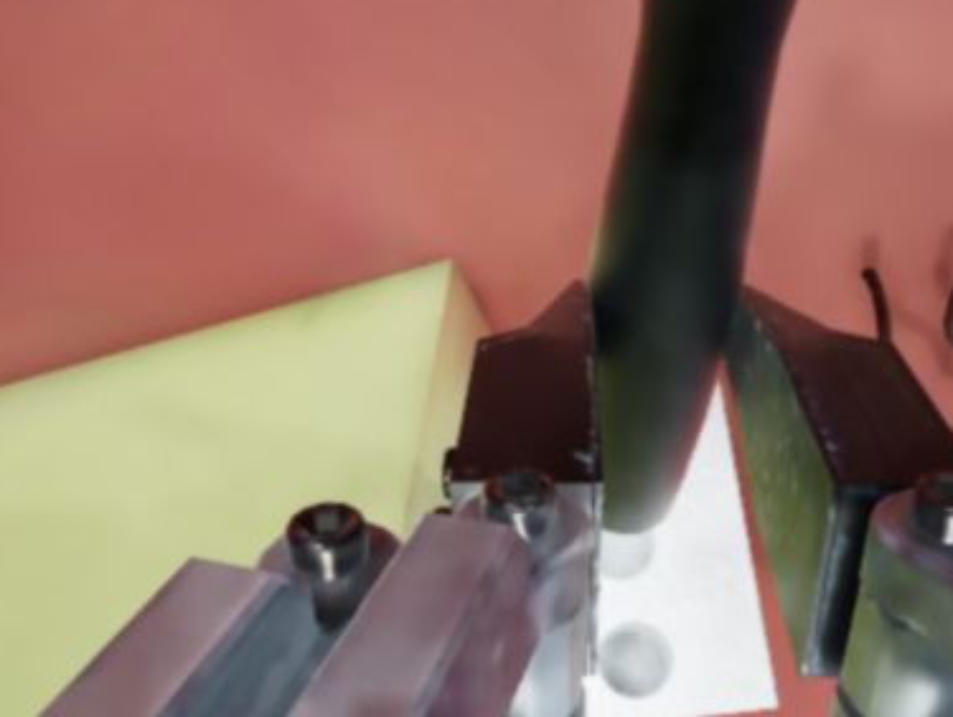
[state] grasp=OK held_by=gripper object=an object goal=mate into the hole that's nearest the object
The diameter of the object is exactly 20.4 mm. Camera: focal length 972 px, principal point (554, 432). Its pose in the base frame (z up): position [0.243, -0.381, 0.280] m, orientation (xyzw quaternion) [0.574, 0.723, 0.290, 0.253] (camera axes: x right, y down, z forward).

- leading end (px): (625, 486)
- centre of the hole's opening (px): (618, 543)
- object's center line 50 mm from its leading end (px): (648, 358)
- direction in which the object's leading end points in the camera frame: [0.00, 0.41, 0.91]
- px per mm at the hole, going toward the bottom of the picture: 3.3
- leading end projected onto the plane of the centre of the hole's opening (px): (615, 570)
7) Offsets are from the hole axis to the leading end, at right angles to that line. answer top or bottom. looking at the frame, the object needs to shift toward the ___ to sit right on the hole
top
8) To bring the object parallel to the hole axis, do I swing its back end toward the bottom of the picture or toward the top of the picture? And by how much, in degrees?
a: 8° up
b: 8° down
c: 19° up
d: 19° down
b
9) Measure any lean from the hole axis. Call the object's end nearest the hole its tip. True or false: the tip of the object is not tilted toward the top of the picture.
True
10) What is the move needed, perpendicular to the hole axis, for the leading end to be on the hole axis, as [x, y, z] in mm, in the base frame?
[-4.0, 0.2, -7.1]
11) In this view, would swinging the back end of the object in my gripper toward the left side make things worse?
No
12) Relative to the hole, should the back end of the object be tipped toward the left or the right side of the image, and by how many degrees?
Toward the left side, 2 degrees
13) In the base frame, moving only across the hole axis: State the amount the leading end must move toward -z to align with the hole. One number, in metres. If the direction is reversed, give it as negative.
0.0071
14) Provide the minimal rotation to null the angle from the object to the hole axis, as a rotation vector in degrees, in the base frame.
[-1, 8, 2]
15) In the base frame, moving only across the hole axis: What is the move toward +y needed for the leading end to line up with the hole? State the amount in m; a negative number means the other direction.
0.0002
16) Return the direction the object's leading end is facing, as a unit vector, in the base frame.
[0.92, 0.19, -0.35]
